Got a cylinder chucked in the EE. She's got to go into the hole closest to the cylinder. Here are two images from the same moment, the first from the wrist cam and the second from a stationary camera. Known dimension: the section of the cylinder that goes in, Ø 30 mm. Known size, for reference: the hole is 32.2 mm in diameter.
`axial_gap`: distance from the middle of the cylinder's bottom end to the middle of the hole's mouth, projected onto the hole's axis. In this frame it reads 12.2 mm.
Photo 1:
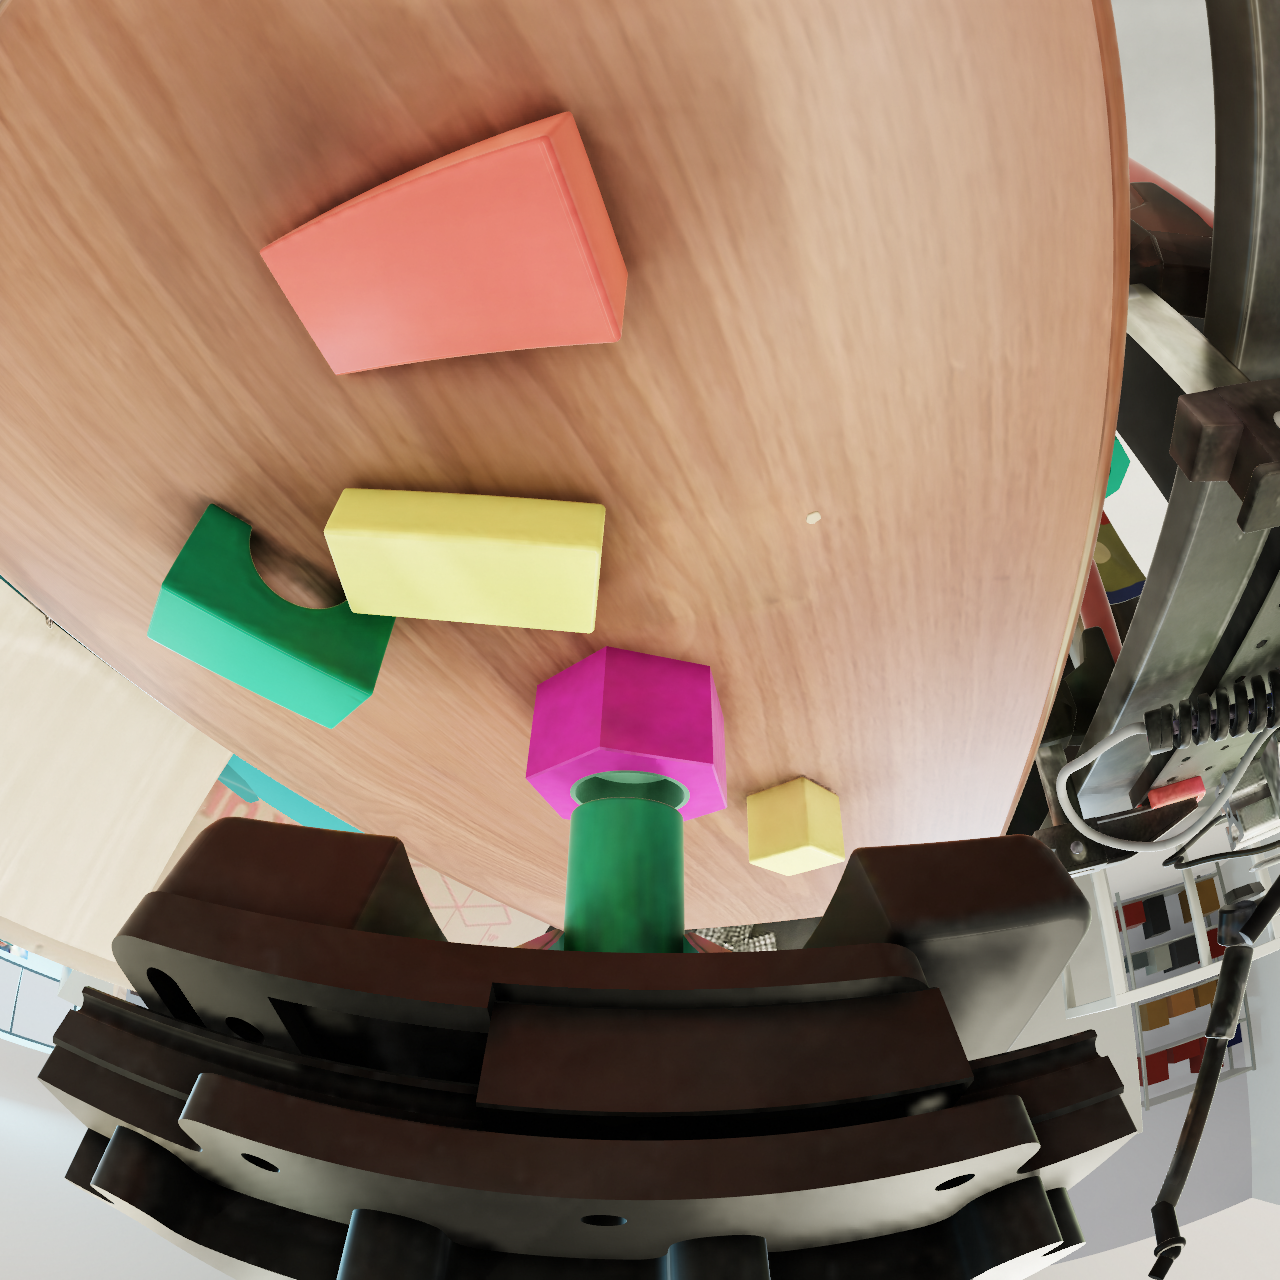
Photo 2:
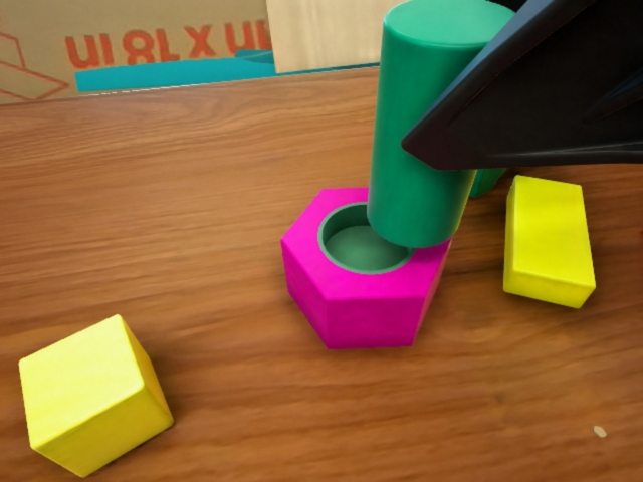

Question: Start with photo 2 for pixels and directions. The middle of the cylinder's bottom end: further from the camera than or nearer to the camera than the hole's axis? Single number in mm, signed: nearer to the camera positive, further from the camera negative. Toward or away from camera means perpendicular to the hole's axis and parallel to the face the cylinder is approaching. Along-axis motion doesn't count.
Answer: 0.0
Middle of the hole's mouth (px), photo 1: (629, 796)
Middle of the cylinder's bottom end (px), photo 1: (627, 817)
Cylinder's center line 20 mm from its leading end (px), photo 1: (624, 889)
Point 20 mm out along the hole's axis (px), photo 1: (627, 860)
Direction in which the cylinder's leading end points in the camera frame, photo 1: [0.02, -0.81, 0.59]
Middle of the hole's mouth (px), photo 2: (367, 235)
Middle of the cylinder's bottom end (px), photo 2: (412, 215)
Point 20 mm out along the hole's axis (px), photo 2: (370, 192)
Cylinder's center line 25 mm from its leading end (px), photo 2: (423, 151)
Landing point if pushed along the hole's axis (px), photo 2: (407, 240)
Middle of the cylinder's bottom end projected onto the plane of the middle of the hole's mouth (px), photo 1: (628, 775)

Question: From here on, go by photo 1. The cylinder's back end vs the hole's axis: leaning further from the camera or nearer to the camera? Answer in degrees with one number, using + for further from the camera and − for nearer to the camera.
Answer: 0

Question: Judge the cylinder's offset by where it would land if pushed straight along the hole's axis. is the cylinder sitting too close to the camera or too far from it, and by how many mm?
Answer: too close to the camera, 14.1 mm

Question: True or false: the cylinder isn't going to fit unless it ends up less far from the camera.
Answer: False
